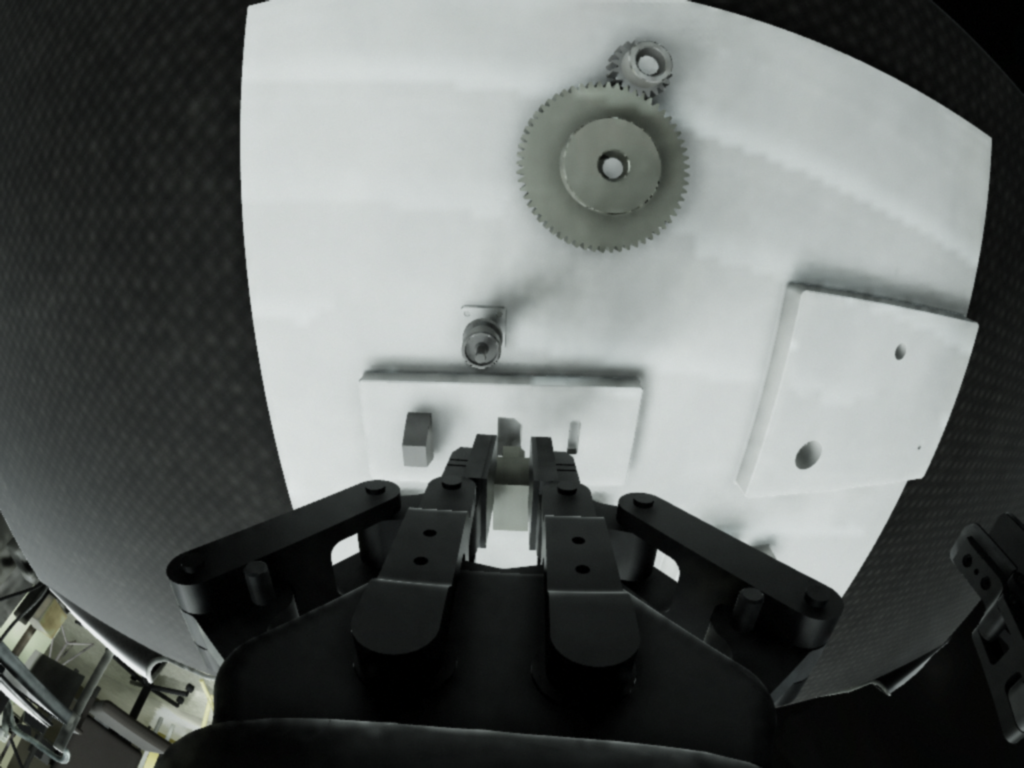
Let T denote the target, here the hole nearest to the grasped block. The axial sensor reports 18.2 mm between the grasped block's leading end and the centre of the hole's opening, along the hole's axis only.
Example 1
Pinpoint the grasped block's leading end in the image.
(513, 464)
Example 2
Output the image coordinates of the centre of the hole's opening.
(509, 437)
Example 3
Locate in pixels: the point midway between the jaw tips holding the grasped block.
(512, 470)
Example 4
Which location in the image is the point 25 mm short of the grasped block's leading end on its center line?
(511, 506)
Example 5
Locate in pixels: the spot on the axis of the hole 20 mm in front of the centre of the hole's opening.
(510, 464)
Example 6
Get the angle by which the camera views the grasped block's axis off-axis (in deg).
36°
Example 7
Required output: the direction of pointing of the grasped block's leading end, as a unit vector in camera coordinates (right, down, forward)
[0.04, -0.44, 0.90]
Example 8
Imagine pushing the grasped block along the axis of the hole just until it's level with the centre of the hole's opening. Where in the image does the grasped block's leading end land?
(512, 439)
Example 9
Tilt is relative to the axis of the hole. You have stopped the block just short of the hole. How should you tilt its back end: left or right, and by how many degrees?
Right, 3°
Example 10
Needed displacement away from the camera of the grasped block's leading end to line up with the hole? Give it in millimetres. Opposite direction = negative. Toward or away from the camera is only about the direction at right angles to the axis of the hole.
-1
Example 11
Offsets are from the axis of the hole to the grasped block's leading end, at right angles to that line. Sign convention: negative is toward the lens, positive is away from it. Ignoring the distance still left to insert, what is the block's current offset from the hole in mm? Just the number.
1
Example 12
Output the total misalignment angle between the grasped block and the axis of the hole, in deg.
4°
